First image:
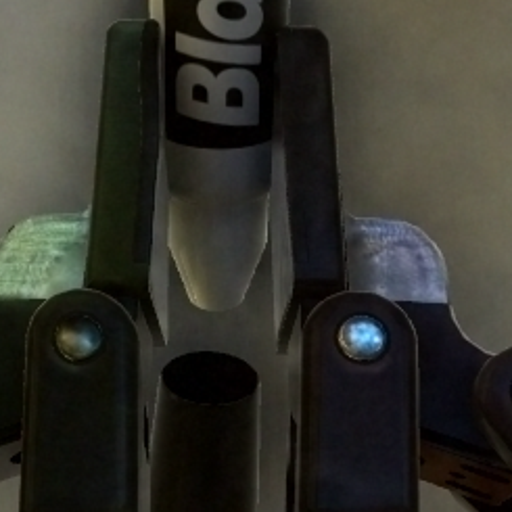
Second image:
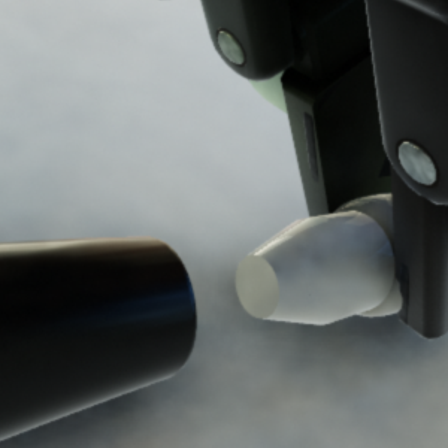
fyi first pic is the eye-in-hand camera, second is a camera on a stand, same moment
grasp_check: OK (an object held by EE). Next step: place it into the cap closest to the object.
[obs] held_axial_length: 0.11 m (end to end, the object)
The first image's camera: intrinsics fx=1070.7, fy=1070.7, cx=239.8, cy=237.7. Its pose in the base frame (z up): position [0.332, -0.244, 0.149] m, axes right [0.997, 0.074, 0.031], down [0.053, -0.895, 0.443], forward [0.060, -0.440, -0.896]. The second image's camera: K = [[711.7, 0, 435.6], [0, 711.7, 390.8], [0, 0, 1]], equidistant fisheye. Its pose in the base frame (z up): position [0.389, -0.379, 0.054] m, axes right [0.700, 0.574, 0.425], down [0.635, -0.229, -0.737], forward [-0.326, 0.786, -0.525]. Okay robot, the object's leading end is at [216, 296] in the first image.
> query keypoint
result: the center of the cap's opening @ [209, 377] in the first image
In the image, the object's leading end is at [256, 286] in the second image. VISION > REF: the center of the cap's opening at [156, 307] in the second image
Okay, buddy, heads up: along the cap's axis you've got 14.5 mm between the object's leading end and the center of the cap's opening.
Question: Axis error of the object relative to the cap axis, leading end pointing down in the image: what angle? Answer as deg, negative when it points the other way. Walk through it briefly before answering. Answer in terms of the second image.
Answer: Leading end at [256, 286]
20 mm back along its center line: [360, 259]
If it were straight, that would be at [362, 270]
The difference has a component of 10.9 px up in the image
At about 6.97 px/mm, that's 10.9 / 6.97 = 1.6 mm
Its tail end leans asin(1.6 / 20) = 5° that way, so its leading end points down in the image
Final answer: 5
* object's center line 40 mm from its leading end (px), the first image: [218, 36]
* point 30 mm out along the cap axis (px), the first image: [222, 200]
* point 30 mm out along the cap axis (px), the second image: [339, 275]
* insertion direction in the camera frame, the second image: [-0.57, 0.23, -0.79]
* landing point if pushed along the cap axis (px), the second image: [157, 304]
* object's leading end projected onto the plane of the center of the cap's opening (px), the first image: [210, 378]
